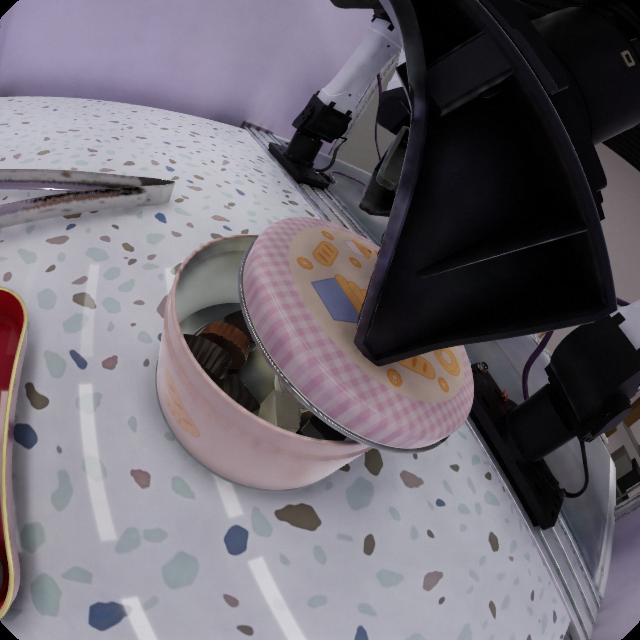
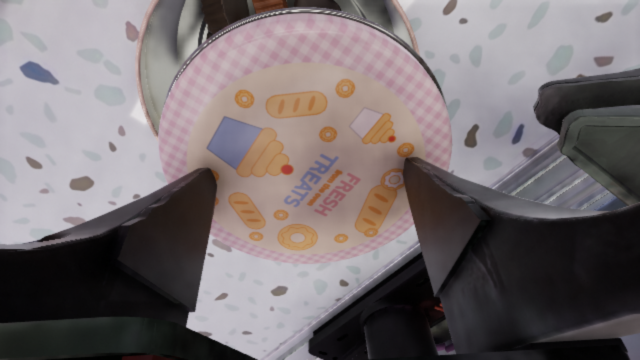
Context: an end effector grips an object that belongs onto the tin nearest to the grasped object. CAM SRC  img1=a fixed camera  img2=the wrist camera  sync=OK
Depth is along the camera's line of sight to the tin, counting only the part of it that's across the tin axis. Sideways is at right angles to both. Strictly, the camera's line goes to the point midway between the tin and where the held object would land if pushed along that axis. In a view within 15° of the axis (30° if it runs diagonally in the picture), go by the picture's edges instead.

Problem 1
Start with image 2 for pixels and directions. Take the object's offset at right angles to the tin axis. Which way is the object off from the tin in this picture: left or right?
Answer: right
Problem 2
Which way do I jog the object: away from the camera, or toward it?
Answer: toward
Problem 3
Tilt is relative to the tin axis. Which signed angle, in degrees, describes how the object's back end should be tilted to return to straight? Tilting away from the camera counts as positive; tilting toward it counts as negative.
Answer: -4°
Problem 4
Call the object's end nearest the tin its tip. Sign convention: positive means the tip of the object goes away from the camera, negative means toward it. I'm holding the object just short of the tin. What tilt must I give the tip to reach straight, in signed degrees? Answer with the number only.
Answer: 4
